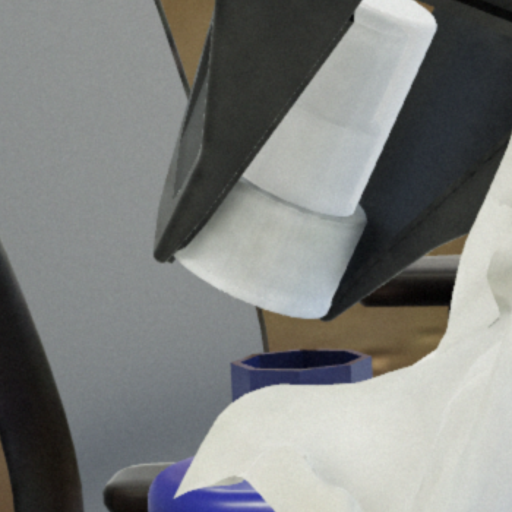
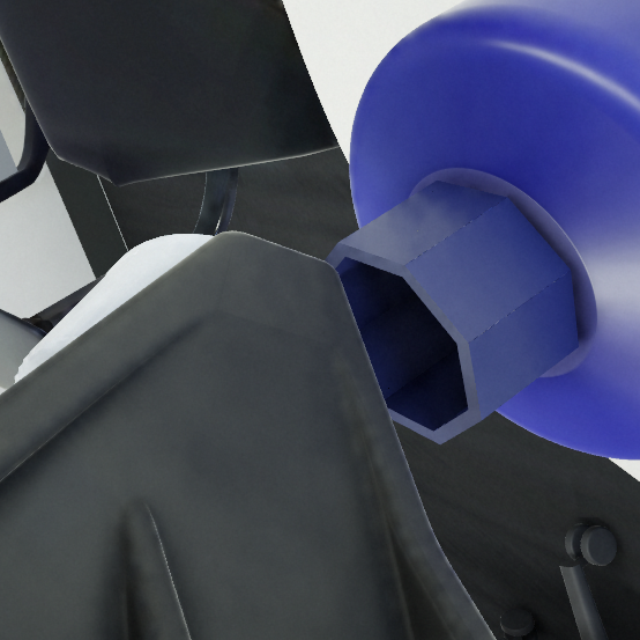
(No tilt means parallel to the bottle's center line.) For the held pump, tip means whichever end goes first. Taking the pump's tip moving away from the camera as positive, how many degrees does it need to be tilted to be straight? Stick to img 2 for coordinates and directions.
-24°

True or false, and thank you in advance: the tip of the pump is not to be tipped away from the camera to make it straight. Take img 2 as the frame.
True

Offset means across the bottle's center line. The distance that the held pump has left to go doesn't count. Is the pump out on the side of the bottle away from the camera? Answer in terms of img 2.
Yes

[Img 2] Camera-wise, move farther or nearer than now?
Nearer

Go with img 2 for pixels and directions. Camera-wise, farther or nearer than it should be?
Farther

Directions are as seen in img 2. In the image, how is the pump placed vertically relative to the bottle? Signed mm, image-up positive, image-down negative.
+8.0 mm

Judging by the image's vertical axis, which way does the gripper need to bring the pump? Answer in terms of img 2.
Down

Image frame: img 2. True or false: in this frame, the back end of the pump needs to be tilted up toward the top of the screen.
True
